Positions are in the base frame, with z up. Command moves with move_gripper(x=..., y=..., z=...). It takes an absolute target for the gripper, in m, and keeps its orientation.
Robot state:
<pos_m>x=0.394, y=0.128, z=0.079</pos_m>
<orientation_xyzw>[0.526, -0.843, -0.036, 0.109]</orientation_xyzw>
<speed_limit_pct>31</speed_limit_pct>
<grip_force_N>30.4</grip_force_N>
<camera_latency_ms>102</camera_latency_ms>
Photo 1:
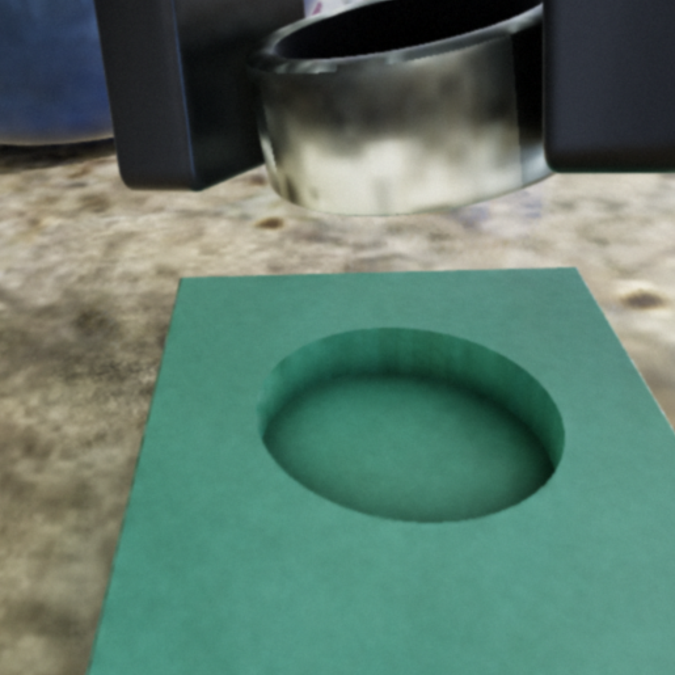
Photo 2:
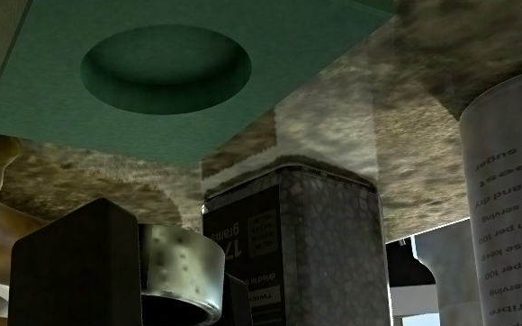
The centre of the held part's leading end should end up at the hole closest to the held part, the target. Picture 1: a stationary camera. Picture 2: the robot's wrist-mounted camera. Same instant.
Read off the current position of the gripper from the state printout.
x=0.394, y=0.128, z=0.079

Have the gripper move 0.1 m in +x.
move_gripper(x=0.494, y=0.128, z=0.079)

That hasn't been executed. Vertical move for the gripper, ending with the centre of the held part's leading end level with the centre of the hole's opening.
move_gripper(x=0.394, y=0.128, z=0.049)
